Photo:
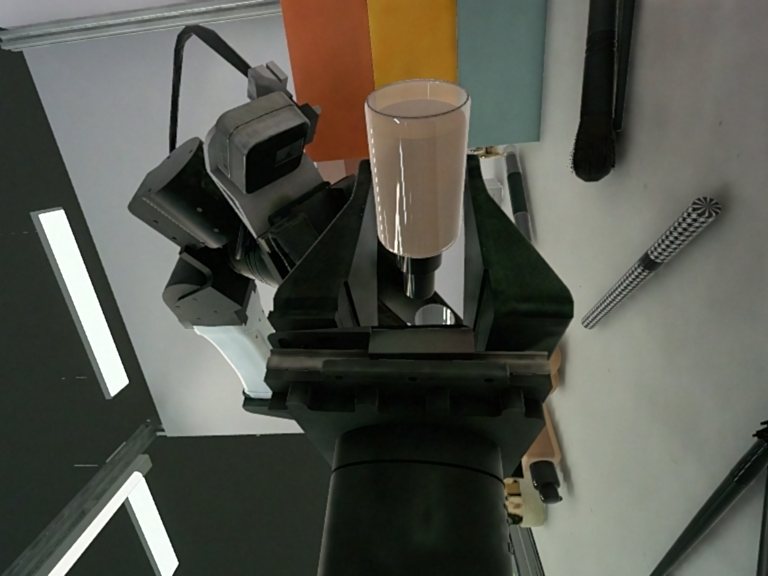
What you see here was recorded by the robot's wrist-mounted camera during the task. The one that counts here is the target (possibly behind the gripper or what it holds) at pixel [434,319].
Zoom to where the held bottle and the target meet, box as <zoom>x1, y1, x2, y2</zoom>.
<zoom>320, 170, 500, 350</zoom>
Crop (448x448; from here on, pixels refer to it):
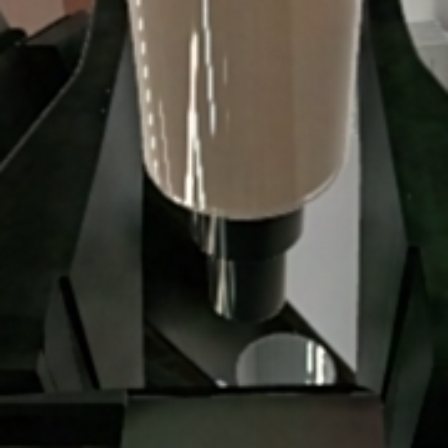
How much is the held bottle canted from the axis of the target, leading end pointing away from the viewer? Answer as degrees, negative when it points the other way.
-1.1
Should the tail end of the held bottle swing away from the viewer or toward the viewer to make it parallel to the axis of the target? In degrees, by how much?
1.1 degrees toward
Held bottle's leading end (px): (247, 297)
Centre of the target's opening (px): (285, 371)
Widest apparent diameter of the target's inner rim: 94 px
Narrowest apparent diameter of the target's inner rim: 71 px
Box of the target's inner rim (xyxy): [238, 336, 331, 407]
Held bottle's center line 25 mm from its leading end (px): (246, 208)
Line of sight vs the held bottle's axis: 44.2 degrees
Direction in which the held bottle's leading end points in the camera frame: [0.07, 0.70, 0.71]
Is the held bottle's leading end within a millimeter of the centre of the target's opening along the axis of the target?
No
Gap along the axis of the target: 25 mm
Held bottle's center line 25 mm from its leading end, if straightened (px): (248, 209)
